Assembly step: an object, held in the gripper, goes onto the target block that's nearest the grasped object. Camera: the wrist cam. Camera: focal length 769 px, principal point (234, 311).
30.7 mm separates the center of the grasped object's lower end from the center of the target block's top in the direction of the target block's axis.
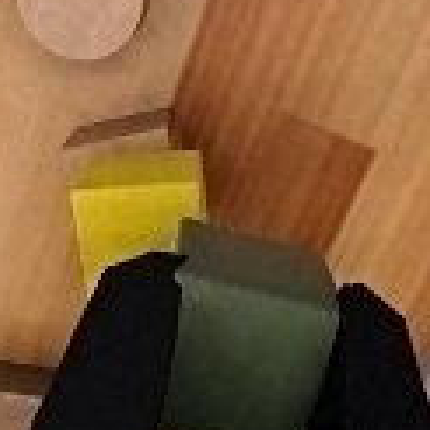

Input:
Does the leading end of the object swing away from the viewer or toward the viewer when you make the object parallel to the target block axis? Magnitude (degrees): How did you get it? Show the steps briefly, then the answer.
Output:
Leading end at (232, 303)
20 mm back along its center line: (235, 354)
If it were straight, that would be at (236, 355)
The difference has a component of 0.5 px toward the viewer
At about 5.57 px/mm, that's 0.5 / 5.57 = 0.1 mm
Its tail end leans asin(0.1 / 20) = 0° that way
So: 0 degrees

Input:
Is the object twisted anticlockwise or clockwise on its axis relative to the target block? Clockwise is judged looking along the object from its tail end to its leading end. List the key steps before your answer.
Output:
Across its leading end, its midline runs from (161, 285) to (301, 320)
Matched to the target block, that would run from (159, 309) to (304, 297)
So it's rolled about 20° clockwise
So: Clockwise

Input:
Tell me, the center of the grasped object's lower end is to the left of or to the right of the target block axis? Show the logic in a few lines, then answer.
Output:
Leading end at (232, 303), target block at (142, 248)
Gap along the axis ≈ 30.7 mm
Pushed straight on, it lands at (227, 245)
Its miss has a component of 84.2 px to the right
Scale that way ≈ 4.59 px/mm
Offset = 84.2 / 4.59 = 18.3 mm
So: Right
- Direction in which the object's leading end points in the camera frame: [-0.03, -0.42, 0.91]
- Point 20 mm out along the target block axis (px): (135, 284)
